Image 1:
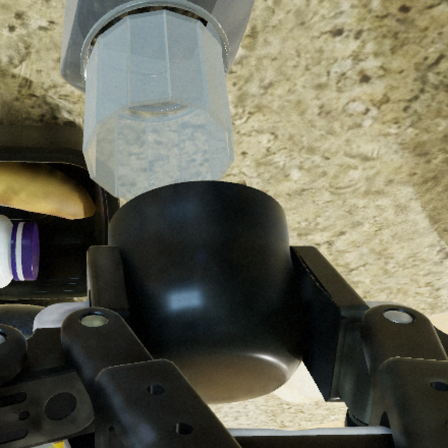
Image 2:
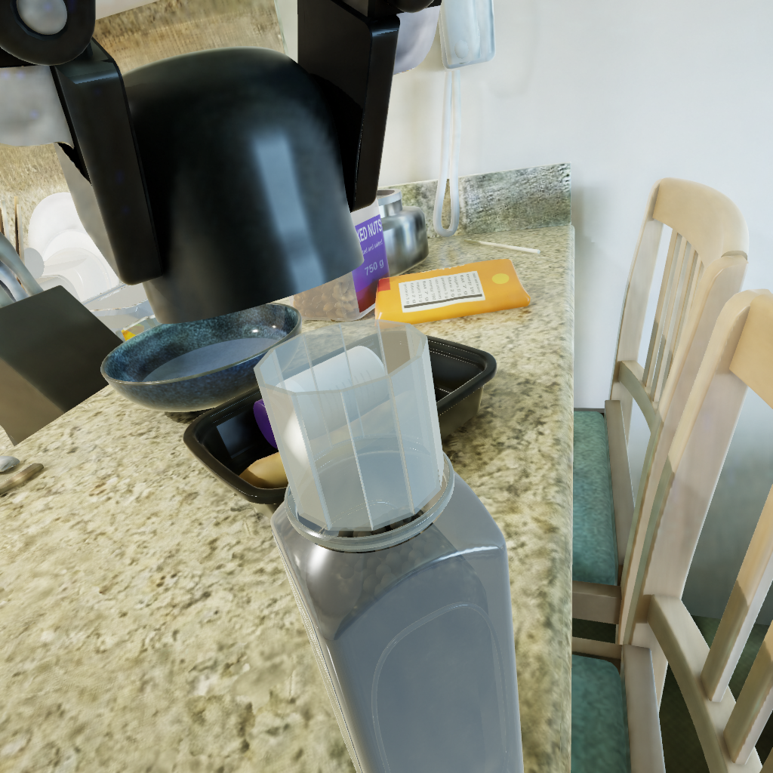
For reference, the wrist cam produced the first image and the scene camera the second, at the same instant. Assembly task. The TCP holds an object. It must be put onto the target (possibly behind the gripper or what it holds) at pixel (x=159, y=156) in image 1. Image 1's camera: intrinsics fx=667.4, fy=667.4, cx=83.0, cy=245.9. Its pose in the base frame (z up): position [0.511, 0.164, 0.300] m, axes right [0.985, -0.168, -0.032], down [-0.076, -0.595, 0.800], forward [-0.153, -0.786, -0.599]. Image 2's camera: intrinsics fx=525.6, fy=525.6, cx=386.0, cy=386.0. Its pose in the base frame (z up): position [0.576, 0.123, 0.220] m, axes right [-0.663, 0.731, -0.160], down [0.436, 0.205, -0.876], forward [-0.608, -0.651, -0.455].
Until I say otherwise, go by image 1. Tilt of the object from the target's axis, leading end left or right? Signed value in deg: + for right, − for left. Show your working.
Leading end at (195, 231)
30 mm back along its center line: (203, 337)
If it were straight, that would be at (204, 330)
The difference has a component of 1.2 px left
At about 4.24 px/mm, that's 1.2 / 4.24 = 0.3 mm
Its back end leans asin(0.3 / 30) = 1° that way, so its leading end points right
Answer: 1

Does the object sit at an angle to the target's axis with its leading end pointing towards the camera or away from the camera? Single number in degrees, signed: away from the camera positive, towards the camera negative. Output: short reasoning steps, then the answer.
Leading end at (195, 231)
30 mm back along its center line: (203, 337)
If it were straight, that would be at (204, 330)
The difference has a component of 7.8 px away from the camera
At about 2.06 px/mm, that's 7.8 / 2.06 = 3.8 mm
Its back end leans asin(3.8 / 30) = 7° that way, so its leading end points towards the camera
Answer: -7

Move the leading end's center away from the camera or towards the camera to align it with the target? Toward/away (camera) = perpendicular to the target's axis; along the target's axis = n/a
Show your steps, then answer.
Image 1: leading end at (195, 231), target at (159, 156)
Image 2: leading end at (263, 286), target at (340, 352)
Let g be the gap along the axis, d the offset away from image 1's camera, and s the offset to the right in image 1
s ≈ 8.3 mm
In image 1 it looks 20.2 mm out along the axis: 0.71 g + 0.7 d - 0.02 s = 20.2
In image 2 it looks -13.5 mm across the axis (right is positive): -0.61 d - 0.79 s = -13.5
Solving: g = 17.5 mm, d = 11.4 mm
Answer: Towards
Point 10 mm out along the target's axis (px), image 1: (160, 183)
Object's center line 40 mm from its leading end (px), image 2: (195, 86)
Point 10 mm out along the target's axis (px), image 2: (331, 311)
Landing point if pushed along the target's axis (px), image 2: (282, 358)
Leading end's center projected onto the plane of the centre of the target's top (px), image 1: (191, 182)

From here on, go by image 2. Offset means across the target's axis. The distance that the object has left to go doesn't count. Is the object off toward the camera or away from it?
away
